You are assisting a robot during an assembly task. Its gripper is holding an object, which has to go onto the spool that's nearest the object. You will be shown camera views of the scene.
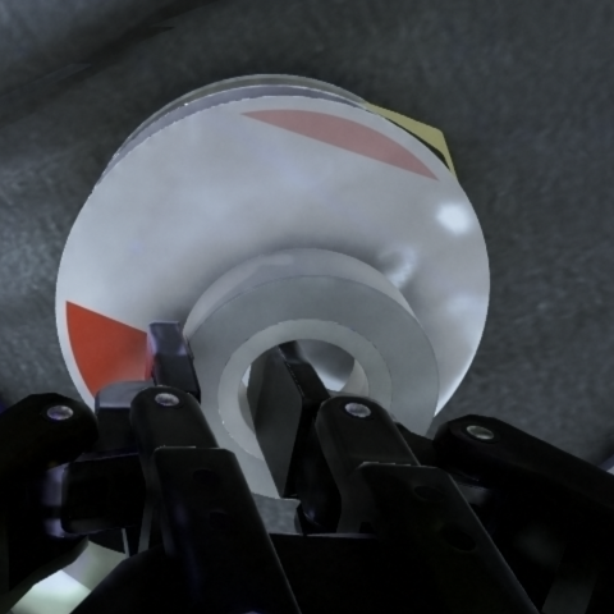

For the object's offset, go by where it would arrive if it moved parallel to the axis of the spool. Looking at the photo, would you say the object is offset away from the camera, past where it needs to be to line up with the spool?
Yes
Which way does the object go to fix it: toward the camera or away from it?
Toward the camera, 10.8 mm.
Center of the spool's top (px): (261, 318)
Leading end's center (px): (295, 358)
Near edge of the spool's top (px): (212, 106)
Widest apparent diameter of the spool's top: 436 px
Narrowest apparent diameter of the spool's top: 389 px
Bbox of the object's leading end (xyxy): [178, 247, 417, 456]
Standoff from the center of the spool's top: 2.8 mm
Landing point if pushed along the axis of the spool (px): (293, 353)
